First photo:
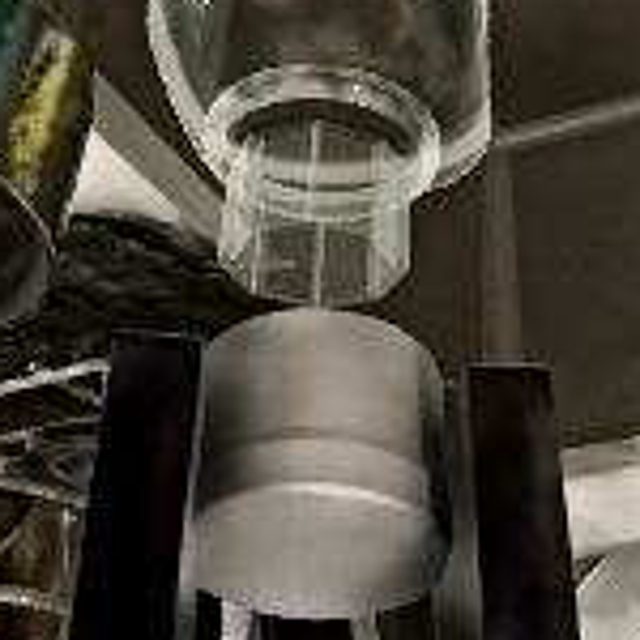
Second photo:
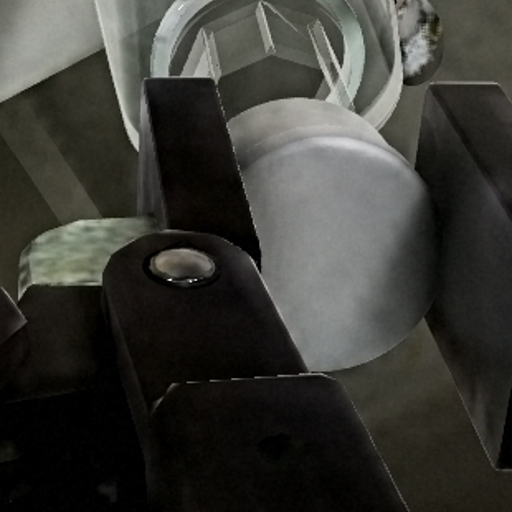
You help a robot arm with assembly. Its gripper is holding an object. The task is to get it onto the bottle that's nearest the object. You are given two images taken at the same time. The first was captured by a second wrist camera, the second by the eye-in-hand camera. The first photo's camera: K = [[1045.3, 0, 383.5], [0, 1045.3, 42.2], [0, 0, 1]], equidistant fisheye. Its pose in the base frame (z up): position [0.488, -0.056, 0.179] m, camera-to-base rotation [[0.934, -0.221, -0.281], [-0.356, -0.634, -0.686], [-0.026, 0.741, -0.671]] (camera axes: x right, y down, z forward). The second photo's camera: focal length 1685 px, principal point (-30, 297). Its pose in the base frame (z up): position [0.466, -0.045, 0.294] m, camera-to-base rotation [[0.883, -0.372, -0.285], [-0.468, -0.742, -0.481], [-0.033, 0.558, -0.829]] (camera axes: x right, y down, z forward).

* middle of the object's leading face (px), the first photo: (317, 388)
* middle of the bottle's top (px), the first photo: (312, 266)
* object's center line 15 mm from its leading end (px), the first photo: (314, 525)
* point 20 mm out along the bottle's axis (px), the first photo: (298, 465)
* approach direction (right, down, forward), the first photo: [0.03, -0.74, 0.67]
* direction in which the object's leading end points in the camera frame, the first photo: [-0.03, -0.55, 0.84]
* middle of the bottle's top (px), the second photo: (270, 119)
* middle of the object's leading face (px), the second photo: (291, 205)
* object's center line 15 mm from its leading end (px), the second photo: (317, 248)
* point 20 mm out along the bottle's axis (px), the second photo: (293, 214)
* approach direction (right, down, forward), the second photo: [0.03, -0.56, 0.83]
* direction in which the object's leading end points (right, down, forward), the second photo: [0.01, -0.33, 0.95]
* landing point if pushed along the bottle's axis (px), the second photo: (279, 156)
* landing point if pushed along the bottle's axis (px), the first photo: (323, 290)
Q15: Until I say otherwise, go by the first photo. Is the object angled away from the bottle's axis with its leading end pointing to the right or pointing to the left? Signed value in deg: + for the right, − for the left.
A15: -2
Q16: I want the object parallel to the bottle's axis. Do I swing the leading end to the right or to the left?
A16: right
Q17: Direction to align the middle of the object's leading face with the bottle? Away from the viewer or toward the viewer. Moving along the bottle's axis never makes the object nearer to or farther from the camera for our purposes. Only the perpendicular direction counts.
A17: toward
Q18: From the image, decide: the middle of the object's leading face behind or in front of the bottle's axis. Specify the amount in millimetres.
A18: behind, 4.6 mm
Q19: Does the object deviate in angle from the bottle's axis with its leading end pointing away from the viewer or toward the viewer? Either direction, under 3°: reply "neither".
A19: away
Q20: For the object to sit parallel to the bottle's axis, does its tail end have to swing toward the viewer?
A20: no
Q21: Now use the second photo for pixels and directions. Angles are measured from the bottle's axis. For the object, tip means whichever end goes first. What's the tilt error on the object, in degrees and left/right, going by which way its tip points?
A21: 6° left
